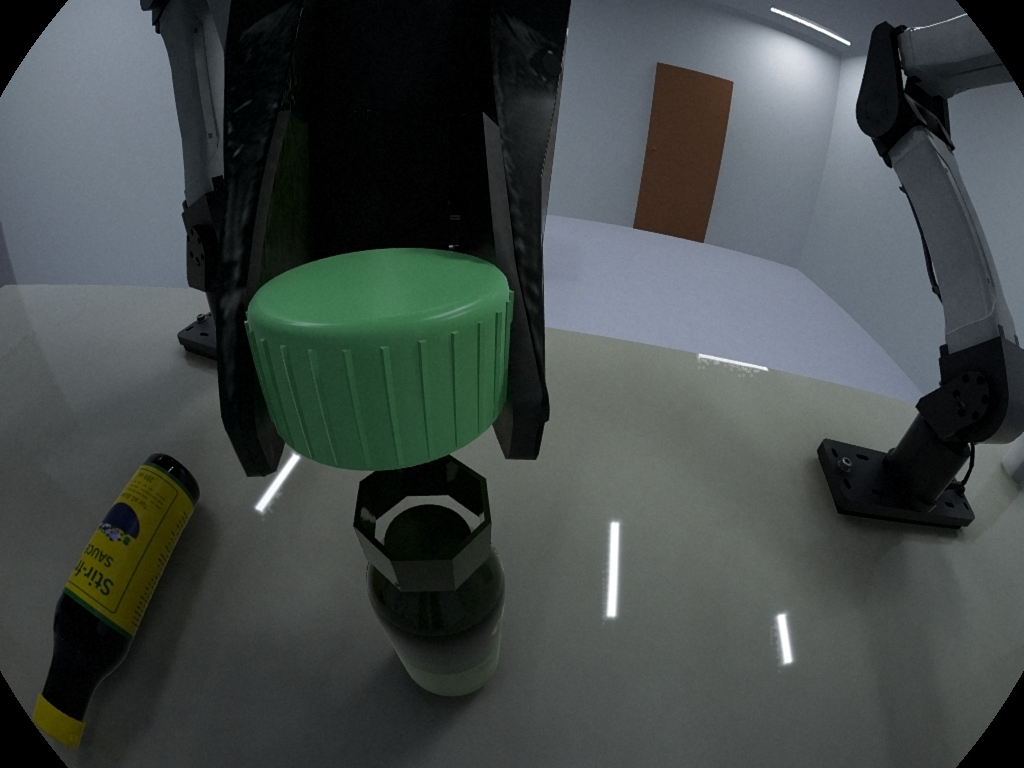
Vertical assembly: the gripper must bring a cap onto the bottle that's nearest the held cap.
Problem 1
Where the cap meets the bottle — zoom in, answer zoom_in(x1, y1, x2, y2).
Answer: zoom_in(110, 130, 700, 720)
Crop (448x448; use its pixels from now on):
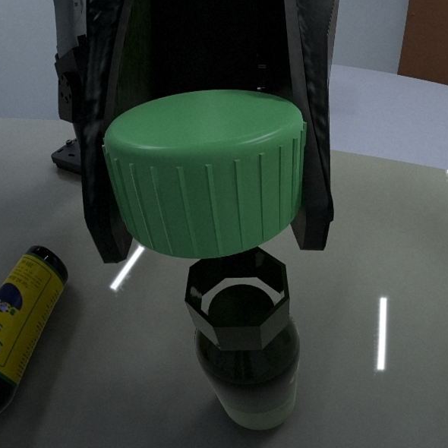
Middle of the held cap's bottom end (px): (210, 196)
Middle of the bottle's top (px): (236, 282)
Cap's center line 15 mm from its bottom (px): (203, 126)
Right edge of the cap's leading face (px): (298, 186)
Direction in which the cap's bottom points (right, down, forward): [-0.05, 0.85, 0.53]
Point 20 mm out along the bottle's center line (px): (229, 231)
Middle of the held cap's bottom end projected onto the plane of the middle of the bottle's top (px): (227, 293)
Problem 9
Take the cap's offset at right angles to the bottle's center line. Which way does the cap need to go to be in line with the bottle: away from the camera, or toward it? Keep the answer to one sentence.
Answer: It needs to go away from the camera.
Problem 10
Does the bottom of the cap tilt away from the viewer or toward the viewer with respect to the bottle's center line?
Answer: Toward
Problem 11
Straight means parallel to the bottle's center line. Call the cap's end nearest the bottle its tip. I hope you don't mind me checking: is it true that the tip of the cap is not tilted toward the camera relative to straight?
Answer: No
